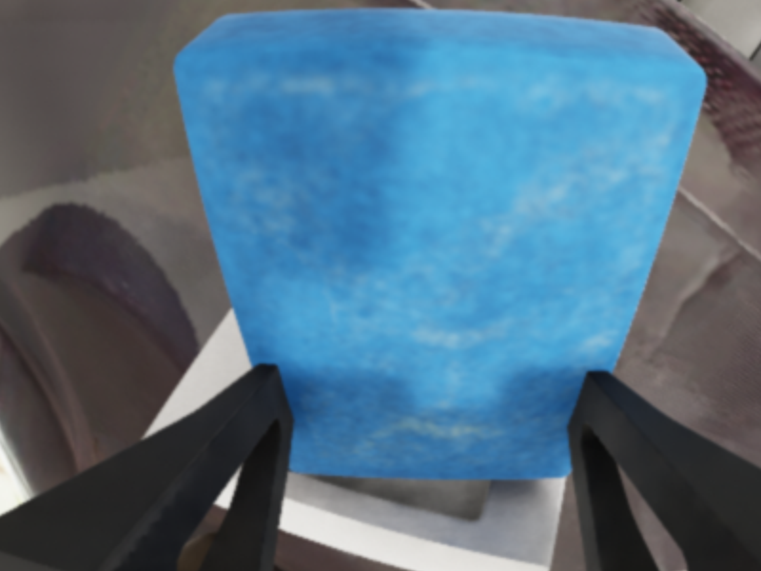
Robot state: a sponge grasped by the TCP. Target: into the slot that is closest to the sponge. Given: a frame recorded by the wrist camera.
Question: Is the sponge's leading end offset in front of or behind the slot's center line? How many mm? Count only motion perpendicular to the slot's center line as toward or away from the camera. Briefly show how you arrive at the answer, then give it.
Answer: Leading end at (429,447), slot at (354,448)
Gap along the axis ≈ 7.5 mm
Pushed straight in, it lands at (430,461)
Its miss has a component of 21.3 px toward the viewer
Scale that way ≈ 3.08 px/mm
Offset = 21.3 / 3.08 = 6.9 mm
Answer: 6.9 mm in front
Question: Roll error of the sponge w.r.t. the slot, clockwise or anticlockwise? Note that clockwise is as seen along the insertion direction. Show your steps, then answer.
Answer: Across its leading end, its midline runs from (295,441) to (564,447)
Matched to the slot, that would run from (304,413) to (564,477)
So it's rolled about 15° anticlockwise
Answer: Anticlockwise
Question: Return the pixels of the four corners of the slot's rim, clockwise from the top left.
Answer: (255,380), (500,443), (479,523), (216,445)
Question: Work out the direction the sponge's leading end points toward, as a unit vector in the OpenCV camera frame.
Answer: [-0.04, 0.76, 0.65]
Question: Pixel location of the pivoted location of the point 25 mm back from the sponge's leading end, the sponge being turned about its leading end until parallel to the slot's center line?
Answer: (429,393)
